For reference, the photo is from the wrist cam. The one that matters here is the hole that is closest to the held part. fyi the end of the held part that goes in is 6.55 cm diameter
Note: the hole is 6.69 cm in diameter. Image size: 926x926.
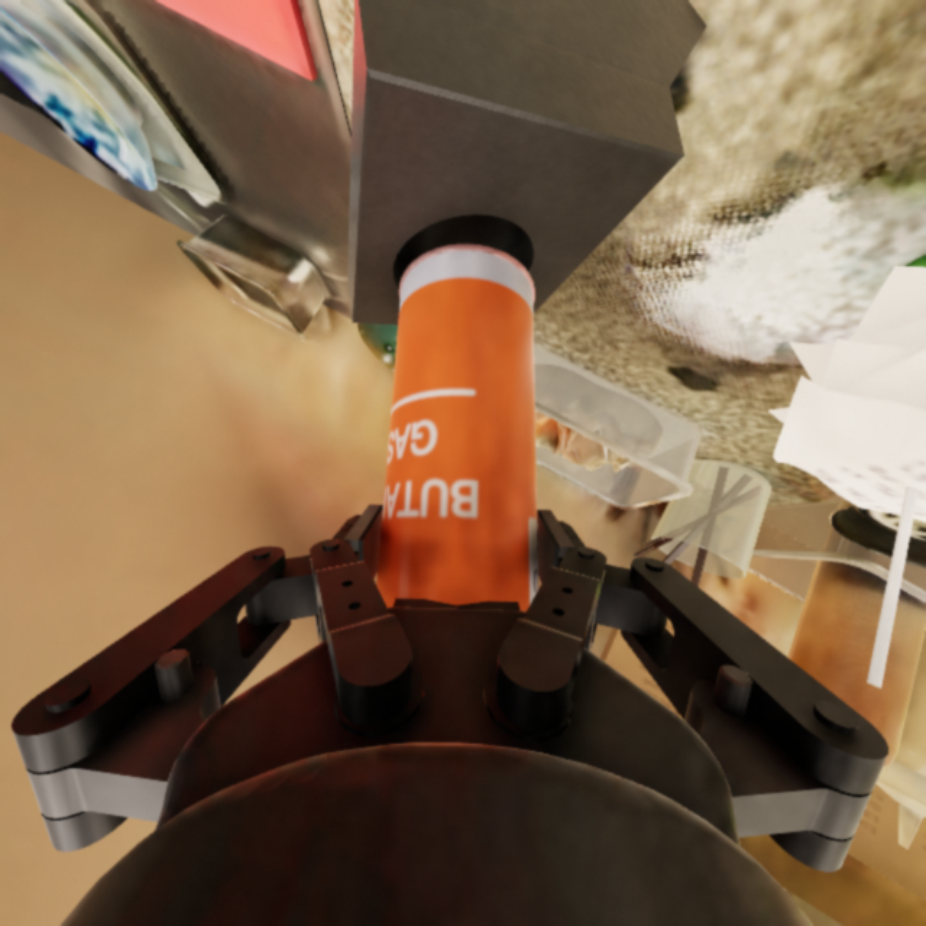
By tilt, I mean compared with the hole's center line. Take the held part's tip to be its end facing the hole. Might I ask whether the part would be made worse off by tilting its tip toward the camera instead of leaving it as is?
No

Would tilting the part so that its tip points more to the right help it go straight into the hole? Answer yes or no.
no

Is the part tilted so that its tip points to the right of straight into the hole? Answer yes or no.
yes

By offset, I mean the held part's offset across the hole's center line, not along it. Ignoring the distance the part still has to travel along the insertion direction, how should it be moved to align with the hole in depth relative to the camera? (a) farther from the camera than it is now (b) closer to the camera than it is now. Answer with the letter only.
b
